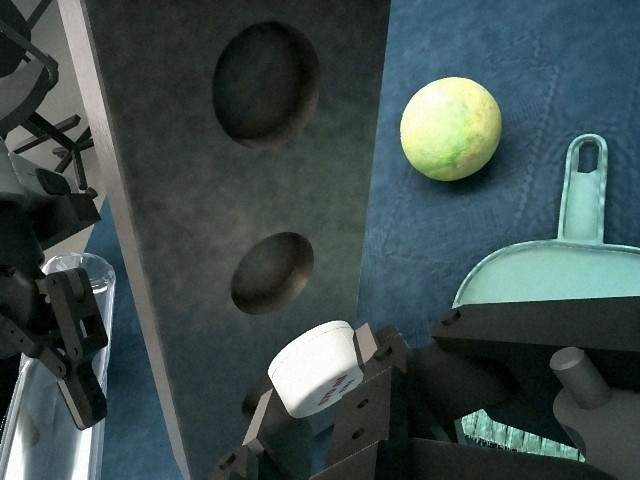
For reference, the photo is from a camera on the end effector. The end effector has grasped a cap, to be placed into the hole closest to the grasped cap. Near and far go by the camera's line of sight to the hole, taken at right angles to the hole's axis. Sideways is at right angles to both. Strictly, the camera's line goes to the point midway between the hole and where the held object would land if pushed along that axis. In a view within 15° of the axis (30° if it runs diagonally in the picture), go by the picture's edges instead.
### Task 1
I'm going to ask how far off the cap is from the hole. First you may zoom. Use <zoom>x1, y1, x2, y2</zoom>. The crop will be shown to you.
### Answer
<zoom>130, 210, 380, 460</zoom>
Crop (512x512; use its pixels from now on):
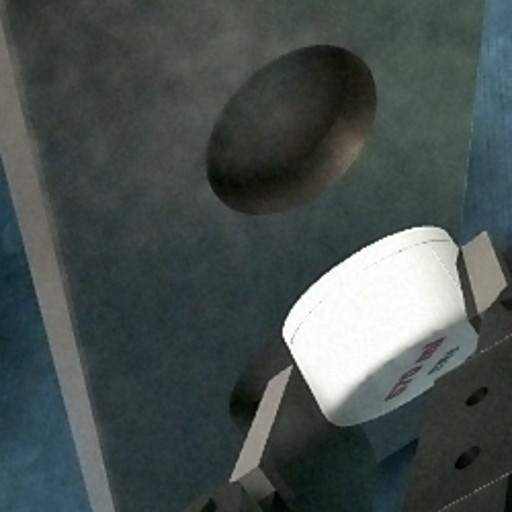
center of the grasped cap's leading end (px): (366, 284)
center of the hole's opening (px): (295, 132)
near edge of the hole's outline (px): (247, 77)
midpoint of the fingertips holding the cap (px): (415, 364)
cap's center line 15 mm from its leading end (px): (413, 360)
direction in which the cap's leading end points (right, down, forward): [-0.51, -0.69, 0.51]
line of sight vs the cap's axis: 70°
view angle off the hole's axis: 47°
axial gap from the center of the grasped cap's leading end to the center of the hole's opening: 29.1 mm
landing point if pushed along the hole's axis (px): (281, 188)
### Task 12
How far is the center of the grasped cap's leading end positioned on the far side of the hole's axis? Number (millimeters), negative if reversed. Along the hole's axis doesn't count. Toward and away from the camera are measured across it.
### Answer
8.7
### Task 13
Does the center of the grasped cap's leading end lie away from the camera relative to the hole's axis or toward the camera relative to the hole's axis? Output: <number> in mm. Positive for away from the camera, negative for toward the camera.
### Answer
8.7
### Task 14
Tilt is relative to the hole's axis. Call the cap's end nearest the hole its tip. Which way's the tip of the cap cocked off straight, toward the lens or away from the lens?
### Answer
Toward
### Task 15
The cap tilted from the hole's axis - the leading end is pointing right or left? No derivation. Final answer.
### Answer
right
